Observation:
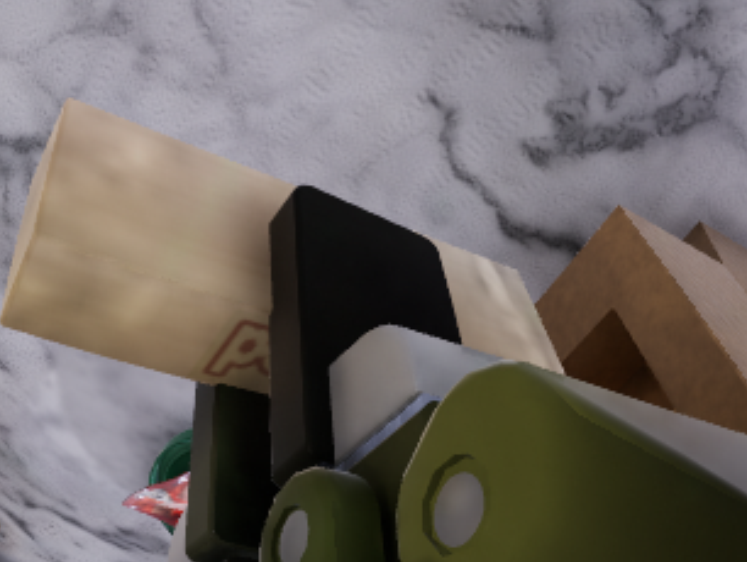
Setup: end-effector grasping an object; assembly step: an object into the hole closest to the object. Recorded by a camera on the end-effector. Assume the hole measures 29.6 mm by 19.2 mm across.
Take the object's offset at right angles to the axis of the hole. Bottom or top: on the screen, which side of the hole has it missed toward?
top
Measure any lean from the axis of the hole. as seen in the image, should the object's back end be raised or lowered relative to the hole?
it should be raised.
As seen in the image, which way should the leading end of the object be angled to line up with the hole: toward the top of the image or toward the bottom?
bottom
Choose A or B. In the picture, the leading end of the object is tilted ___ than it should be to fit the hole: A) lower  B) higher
B
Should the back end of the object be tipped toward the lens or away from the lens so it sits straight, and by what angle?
Away from the lens, 4°
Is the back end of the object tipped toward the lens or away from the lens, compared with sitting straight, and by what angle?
Toward the lens, 4°
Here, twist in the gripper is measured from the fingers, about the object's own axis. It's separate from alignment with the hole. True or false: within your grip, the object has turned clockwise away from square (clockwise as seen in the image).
False
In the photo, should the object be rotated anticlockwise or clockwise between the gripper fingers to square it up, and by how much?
It should be rotated 3° clockwise between the fingers.
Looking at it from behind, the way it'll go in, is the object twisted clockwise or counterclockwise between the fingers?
counterclockwise
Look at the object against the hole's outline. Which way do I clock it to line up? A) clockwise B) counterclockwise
B
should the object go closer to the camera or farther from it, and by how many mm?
farther from the camera, 1.6 mm
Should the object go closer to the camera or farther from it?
Farther
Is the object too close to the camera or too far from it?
Too close
